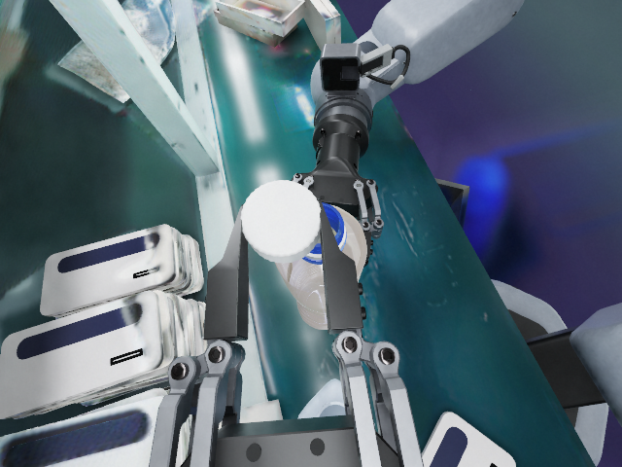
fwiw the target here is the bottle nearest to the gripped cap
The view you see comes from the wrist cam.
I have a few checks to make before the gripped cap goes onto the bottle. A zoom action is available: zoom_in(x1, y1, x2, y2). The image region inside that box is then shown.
zoom_in(180, 190, 350, 360)
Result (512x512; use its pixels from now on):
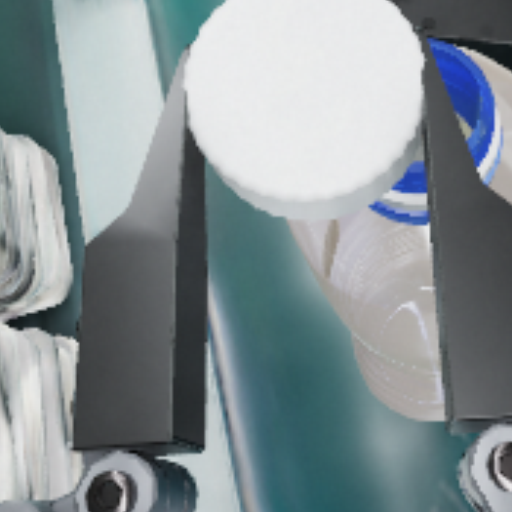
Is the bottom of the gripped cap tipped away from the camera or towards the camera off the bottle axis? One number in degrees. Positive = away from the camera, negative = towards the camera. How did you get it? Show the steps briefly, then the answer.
Bottom at (313, 110)
10 mm back along its center line: (307, 91)
If it were straight, that would be at (304, 82)
The difference has a component of 9.2 px towards the camera
At about 5.71 px/mm, that's 9.2 / 5.71 = 1.6 mm
Its tail end leans asin(1.6 / 10) = 9° that way, so its bottom points away from the camera
Answer: +9
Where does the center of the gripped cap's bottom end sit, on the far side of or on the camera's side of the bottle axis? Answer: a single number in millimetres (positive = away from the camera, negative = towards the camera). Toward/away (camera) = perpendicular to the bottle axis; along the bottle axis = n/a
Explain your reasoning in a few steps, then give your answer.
Bottom at (313, 110), bottle at (416, 102)
Gap along the axis ≈ 29.3 mm
Pushed straight on, it lands at (334, 178)
Its miss has a component of 59.8 px towards the camera
Scale that way ≈ 4.62 px/mm
Offset = 59.8 / 4.62 = 12.9 mm
Answer: -12.9
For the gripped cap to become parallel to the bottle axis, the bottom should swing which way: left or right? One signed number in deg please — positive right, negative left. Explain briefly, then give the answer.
Bottom at (313, 110)
10 mm back along its center line: (307, 91)
If it were straight, that would be at (304, 82)
The difference has a component of 1.9 px right
At about 6.52 px/mm, that's 1.9 / 6.52 = 0.3 mm
Its tail end leans asin(0.3 / 10) = 2° that way, so its bottom points left
Answer: +2
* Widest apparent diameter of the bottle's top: 151 px
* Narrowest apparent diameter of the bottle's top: 134 px
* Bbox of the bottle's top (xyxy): [341, 36, 492, 171]
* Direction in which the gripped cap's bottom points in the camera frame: [0.00, 0.28, 0.96]
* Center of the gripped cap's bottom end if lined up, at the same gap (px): (410, 24)
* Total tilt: 9°
